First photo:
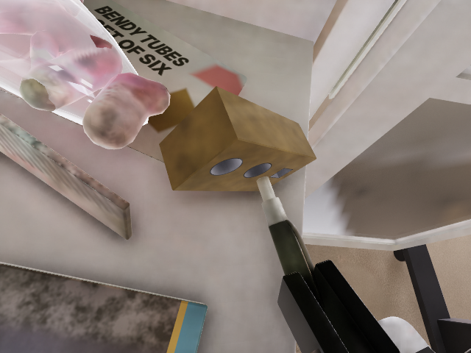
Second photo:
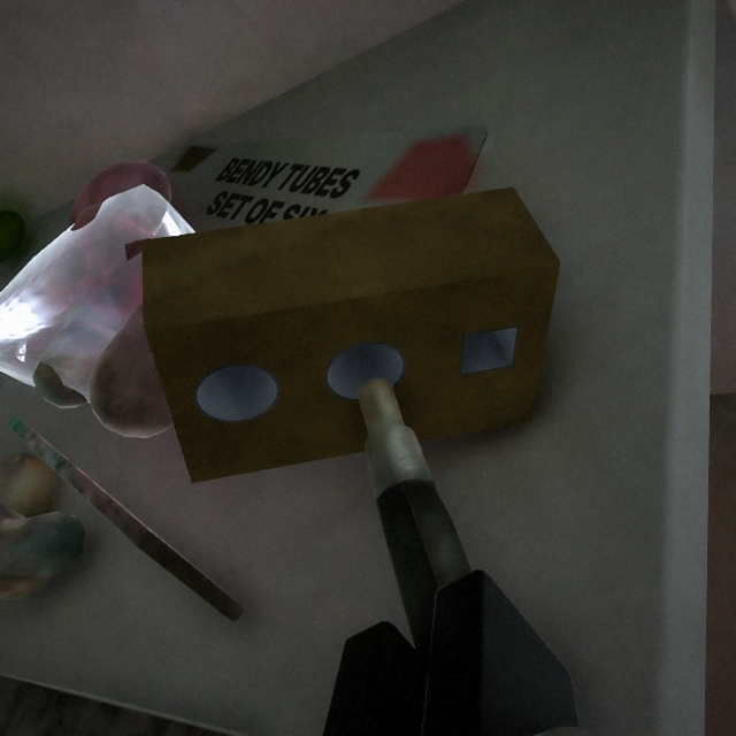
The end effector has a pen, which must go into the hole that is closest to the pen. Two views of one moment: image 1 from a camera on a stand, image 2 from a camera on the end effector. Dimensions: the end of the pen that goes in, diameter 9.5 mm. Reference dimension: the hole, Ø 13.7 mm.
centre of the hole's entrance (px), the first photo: [257, 170]
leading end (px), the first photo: [262, 178]
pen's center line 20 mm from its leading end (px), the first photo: [276, 218]
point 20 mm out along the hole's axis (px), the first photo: [273, 208]
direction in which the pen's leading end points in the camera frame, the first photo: [-0.31, -0.91, 0.28]
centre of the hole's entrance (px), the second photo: [365, 372]
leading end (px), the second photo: [374, 388]
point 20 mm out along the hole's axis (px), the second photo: [391, 459]
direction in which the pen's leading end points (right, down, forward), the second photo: [-0.23, -0.73, 0.64]
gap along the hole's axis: 0.0044 m
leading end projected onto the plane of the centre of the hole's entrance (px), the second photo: [368, 370]
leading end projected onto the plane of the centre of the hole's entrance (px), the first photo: [258, 170]

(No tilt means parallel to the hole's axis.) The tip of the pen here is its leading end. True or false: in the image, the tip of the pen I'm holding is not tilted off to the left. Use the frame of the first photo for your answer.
True

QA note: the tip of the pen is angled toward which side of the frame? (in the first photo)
Right

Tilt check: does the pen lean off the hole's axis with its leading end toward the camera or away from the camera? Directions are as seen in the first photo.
toward

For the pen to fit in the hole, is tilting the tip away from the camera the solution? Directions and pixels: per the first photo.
Yes

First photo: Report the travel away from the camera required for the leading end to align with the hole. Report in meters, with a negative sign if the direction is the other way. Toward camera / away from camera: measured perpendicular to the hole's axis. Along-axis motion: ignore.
-0.0004

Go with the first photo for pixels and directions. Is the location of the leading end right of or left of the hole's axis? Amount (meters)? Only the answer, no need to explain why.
right, 0.0004 m
